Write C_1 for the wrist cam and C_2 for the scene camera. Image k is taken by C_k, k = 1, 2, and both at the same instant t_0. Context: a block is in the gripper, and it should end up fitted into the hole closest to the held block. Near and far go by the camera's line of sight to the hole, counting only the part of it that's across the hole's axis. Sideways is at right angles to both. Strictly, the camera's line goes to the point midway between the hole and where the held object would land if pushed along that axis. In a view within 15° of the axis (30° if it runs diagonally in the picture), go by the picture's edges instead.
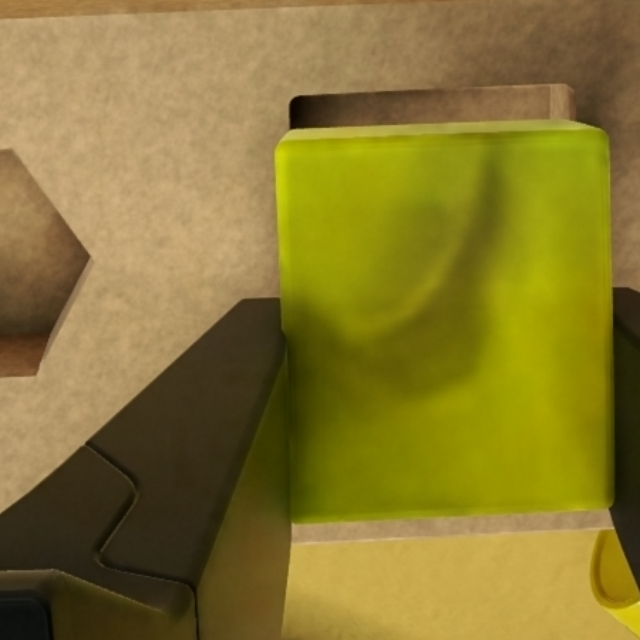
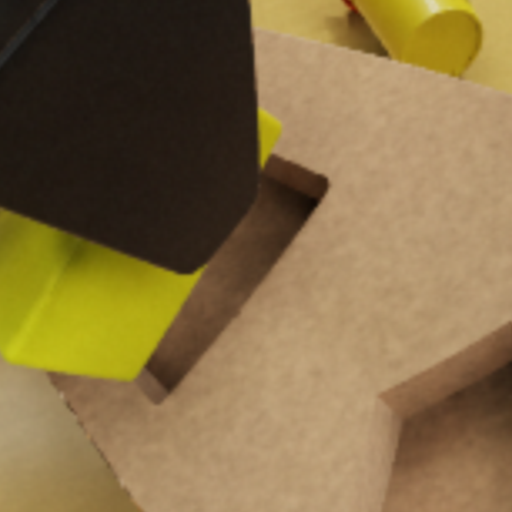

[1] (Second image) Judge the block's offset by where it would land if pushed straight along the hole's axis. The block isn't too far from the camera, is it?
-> No, it isn't.
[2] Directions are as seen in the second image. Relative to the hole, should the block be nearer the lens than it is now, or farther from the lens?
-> Farther
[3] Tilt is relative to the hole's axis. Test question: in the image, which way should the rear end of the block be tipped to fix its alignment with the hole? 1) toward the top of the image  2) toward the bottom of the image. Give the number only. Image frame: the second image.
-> 1
